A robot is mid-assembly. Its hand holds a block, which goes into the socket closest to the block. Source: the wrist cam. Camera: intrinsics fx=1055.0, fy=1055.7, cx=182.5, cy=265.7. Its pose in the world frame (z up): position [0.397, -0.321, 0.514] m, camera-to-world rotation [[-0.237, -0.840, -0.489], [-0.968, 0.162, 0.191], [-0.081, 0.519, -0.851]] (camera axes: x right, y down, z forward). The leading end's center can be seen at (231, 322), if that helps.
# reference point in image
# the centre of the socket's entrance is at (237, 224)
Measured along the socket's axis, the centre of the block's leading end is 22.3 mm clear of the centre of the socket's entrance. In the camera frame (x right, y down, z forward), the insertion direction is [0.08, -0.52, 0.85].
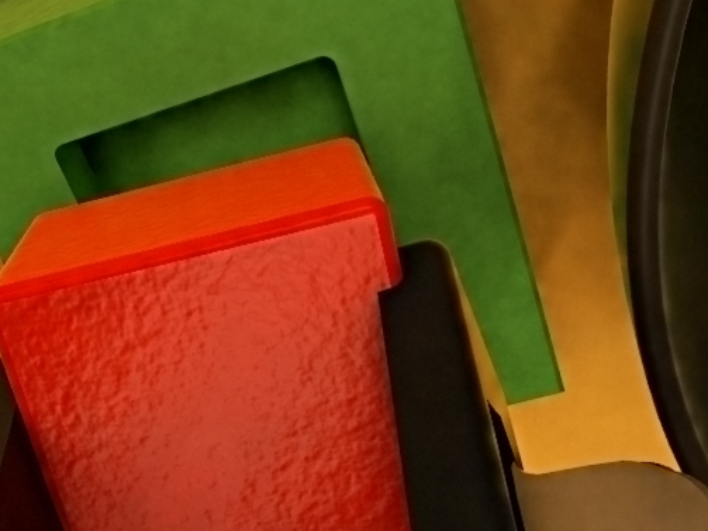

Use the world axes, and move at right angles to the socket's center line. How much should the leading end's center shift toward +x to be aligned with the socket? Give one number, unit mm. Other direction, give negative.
0.2
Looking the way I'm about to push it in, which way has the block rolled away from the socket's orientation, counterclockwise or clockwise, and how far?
Clockwise, 6°.
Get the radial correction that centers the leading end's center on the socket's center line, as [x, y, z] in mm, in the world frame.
[0.2, 0.1, 0.0]
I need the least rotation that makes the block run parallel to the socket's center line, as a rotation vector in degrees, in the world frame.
[-4, -11, 0]
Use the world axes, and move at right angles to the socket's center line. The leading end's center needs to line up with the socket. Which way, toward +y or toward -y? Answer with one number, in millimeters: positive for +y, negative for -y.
0.1
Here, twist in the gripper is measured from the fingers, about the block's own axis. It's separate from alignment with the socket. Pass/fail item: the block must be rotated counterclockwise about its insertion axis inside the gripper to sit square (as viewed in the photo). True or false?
True
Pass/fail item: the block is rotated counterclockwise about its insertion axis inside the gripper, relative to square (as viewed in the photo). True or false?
False
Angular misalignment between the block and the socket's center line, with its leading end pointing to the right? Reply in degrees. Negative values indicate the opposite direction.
-1
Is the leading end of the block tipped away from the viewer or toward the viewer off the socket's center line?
Away
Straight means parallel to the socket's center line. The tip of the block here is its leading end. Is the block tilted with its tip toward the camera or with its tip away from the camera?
It's tilted 12° with its tip away from the camera.
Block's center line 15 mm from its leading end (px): (229, 379)
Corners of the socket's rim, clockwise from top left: (50, 148), (331, 52), (414, 297), (158, 367)
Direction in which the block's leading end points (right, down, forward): [0.06, -0.33, 0.94]
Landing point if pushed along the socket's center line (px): (238, 225)
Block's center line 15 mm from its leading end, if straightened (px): (224, 406)
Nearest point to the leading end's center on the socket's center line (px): (229, 321)
